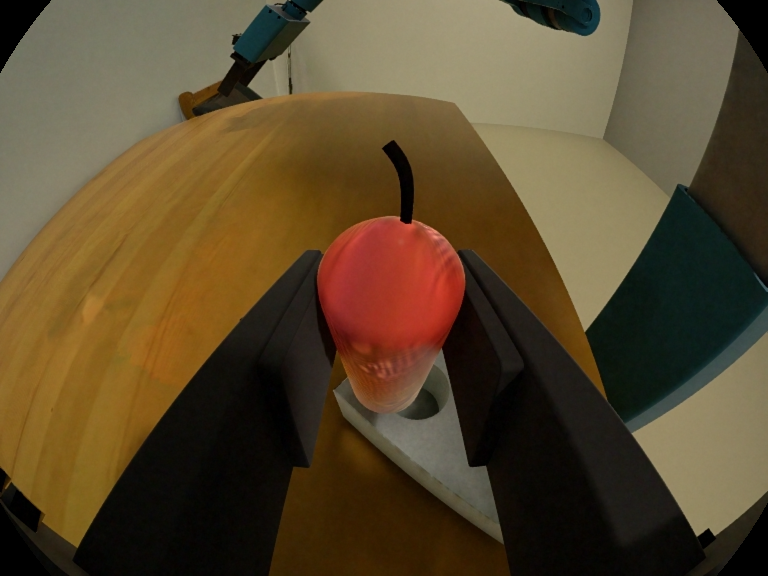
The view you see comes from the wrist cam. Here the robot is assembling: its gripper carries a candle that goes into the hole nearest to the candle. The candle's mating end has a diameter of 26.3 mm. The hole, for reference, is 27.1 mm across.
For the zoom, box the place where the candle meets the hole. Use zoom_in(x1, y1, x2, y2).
zoom_in(150, 110, 530, 490)
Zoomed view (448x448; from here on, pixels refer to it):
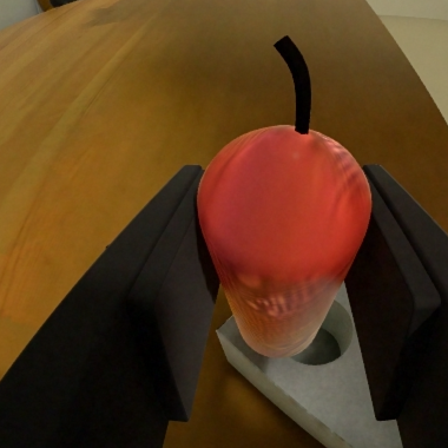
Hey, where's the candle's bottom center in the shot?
(278, 319)
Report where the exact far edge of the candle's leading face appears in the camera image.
(283, 282)
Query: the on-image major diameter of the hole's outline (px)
79 px
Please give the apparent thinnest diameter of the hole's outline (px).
71 px
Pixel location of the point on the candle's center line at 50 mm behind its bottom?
(279, 252)
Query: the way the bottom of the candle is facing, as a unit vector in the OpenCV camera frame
[0.00, 0.54, 0.84]
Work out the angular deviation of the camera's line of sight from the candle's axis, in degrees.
15 degrees
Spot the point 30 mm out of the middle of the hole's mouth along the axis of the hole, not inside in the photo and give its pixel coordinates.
(323, 283)
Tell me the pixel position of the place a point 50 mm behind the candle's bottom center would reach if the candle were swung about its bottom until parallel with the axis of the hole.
(278, 218)
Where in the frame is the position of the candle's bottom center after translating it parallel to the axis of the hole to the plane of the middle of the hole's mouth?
(278, 326)
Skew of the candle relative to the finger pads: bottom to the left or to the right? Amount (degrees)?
Left, 1 degree
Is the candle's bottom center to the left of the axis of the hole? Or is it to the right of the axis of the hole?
Left
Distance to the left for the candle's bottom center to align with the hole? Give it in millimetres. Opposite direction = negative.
-11.9
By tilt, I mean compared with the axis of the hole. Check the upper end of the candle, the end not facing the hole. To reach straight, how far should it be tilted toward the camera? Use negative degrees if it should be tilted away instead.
-9°
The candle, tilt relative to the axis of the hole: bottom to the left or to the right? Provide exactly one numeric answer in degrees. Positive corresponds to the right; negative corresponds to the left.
-1
